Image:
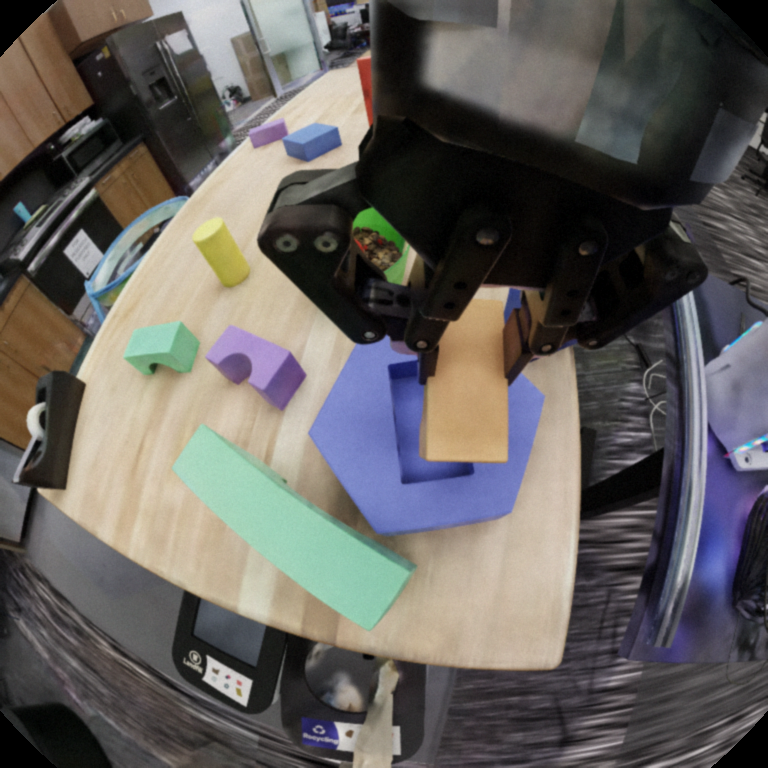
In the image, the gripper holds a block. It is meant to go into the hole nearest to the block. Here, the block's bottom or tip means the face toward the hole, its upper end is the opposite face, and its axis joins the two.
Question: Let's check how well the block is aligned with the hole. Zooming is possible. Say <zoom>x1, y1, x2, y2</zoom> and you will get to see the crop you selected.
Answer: <zoom>290, 300, 530, 540</zoom>
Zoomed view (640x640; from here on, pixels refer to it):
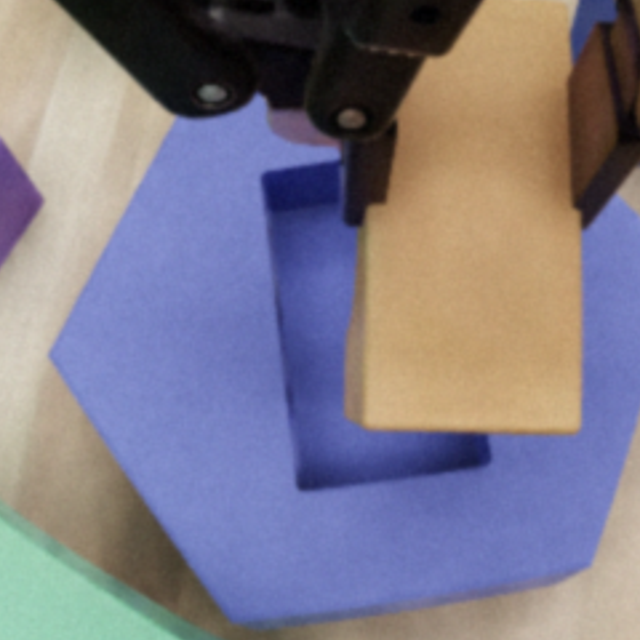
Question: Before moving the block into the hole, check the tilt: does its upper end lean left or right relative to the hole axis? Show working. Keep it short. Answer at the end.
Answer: Bottom at (436, 238)
30 mm back along its center line: (465, 218)
If it were straight, that would be at (442, 165)
The difference has a component of 22.3 px right
At about 5.52 px/mm, that's 22.3 / 5.52 = 4.0 mm
Its upper end leans asin(4.0 / 30) = 8° that way, so its bottom points left
Answer: Right
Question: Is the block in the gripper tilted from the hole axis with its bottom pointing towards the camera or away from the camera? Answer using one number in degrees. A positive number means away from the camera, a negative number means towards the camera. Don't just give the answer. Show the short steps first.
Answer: Bottom at (436, 238)
30 mm back along its center line: (465, 218)
If it were straight, that would be at (442, 165)
The difference has a component of 47.5 px towards the camera
At about 4.87 px/mm, that's 47.5 / 4.87 = 9.8 mm
Its upper end leans asin(9.8 / 30) = 19° that way, so its bottom points away from the camera
Answer: 19
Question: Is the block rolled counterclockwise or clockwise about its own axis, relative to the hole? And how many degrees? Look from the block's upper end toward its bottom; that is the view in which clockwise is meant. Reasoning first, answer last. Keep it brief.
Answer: Across its bottom, its midline runs from (433, 63) to (434, 422)
Matched to the hole, that would run from (407, 64) to (461, 420)
So it's rolled about 9° clockwise
Answer: Clockwise, 9 degrees
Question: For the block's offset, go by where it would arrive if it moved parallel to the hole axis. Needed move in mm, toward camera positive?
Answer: 5.7 mm
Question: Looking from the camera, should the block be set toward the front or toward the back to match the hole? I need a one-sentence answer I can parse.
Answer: It should be set toward the front.
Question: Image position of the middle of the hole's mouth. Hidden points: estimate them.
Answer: (368, 308)
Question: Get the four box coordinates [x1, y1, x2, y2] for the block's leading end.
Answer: [343, 60, 522, 421]
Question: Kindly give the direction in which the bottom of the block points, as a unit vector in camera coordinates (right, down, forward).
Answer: [0.02, 0.14, 0.99]
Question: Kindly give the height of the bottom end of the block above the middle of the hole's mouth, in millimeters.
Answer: 25.7 mm
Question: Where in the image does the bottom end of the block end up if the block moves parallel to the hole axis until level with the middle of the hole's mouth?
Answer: (431, 287)
